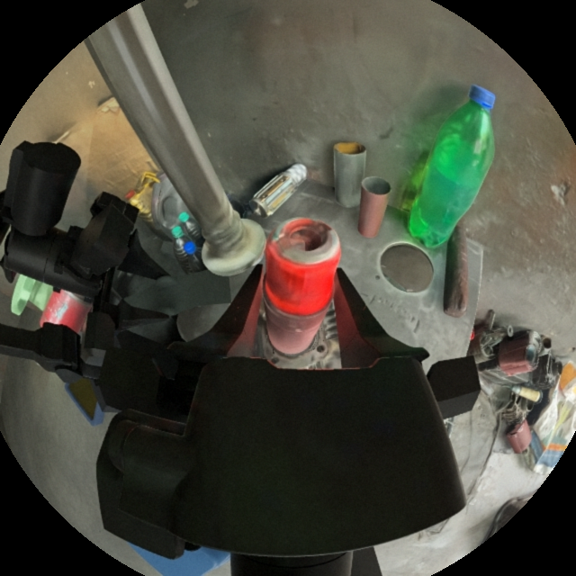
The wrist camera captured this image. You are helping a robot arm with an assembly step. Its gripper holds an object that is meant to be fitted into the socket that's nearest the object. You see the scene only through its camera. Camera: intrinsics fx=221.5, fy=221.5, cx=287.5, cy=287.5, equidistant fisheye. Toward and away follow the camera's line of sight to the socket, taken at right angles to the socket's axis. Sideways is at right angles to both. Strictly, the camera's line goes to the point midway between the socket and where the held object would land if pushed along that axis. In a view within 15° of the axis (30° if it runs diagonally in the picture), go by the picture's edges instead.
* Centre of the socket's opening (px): (292, 334)
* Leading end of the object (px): (291, 332)
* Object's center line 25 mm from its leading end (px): (292, 323)
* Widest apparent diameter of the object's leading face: 45 px
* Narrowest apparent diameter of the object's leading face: 42 px
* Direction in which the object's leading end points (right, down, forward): [-0.04, 0.50, 0.87]
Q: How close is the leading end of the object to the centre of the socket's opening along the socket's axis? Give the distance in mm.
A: Hard to tell from this far: about 0 to 22 mm. A closer look would help.
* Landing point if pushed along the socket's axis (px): (292, 335)
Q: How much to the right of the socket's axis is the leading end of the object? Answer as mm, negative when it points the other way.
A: -0.5
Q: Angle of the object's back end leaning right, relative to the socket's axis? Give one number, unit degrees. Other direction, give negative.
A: +12
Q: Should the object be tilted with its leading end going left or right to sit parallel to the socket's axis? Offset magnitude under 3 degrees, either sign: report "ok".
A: Right
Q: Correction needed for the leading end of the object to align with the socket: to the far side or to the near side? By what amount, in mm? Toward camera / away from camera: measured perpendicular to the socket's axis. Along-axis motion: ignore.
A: 0.3 mm to the far side
